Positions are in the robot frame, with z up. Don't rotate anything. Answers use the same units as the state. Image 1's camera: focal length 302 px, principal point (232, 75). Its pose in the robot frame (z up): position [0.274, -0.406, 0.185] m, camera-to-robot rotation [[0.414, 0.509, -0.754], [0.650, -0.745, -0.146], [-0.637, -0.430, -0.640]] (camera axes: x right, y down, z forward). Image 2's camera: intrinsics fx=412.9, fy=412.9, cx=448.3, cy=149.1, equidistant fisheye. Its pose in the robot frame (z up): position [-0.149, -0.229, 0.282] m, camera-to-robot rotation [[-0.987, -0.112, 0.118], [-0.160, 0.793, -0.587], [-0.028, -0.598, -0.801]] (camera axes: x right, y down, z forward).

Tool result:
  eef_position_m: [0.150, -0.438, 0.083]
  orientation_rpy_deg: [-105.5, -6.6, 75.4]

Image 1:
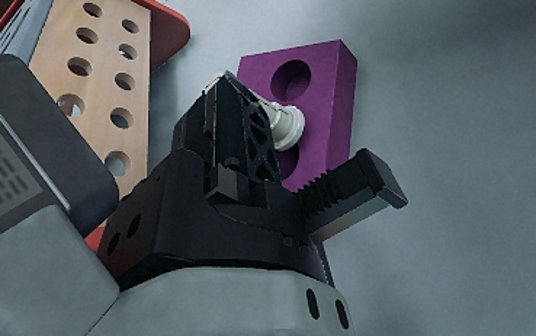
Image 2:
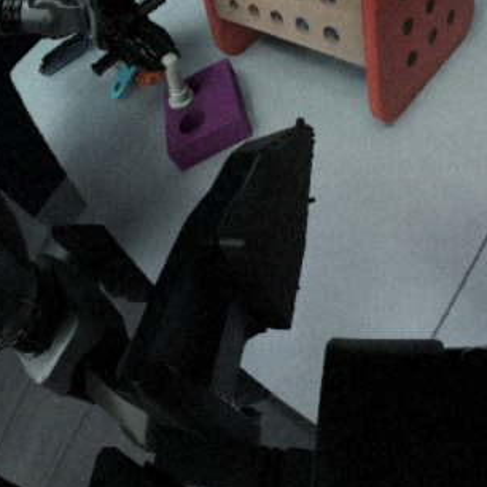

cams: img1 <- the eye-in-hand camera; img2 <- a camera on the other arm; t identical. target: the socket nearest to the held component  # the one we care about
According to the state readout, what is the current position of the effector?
[0.150, -0.438, 0.083]

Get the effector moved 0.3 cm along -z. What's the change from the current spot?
[0.000, 0.000, -0.003]
